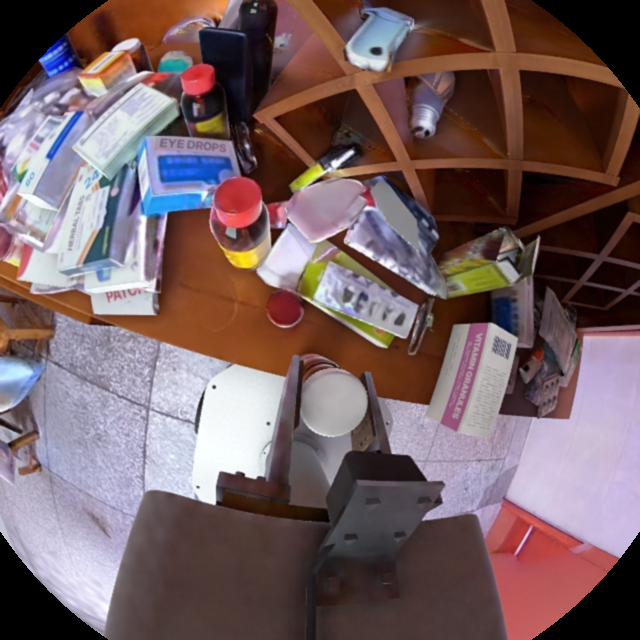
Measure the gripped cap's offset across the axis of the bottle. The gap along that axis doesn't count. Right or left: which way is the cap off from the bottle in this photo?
It's off to the left.
